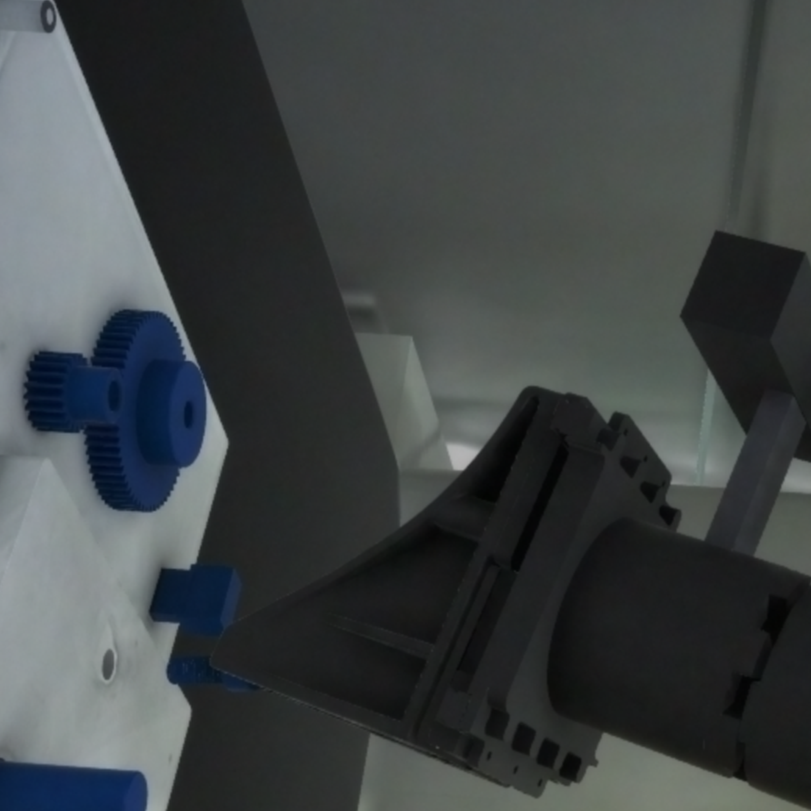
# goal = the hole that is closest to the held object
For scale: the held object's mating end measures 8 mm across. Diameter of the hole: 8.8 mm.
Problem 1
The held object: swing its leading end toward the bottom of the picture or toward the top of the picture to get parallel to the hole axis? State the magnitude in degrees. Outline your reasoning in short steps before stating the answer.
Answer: Leading end at (174, 670)
10 mm back along its center line: (203, 669)
If it were straight, that would be at (208, 672)
The difference has a component of 2.8 px toward the top of the picture
At about 3.47 px/mm, that's 2.8 / 3.47 = 0.8 mm
Its tail end leans asin(0.8 / 10) = 5° that way, so its leading end points toward the bottom of the picture
=> Up, 5°
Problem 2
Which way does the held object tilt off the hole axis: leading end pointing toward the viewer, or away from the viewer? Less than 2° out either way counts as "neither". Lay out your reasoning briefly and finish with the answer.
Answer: If it were straight, the held object would be seen about 71° from end-on
It's seen about 53° from end-on
Its tail end leans 71 - 53 = 18° toward the viewer, so its leading end points away from the viewer
=> Away
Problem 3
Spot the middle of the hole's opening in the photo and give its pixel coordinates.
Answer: (108, 664)
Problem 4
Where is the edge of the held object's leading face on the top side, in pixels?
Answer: (175, 656)
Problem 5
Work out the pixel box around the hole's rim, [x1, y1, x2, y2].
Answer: [102, 649, 114, 679]
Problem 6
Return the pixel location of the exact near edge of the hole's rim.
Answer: (102, 664)
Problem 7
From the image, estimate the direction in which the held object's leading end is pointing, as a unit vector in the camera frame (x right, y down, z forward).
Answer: [-0.94, 0.05, 0.35]
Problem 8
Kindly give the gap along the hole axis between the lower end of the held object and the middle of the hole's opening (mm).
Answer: 18.9 mm
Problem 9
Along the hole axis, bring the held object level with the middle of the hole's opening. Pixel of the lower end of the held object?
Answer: (111, 665)
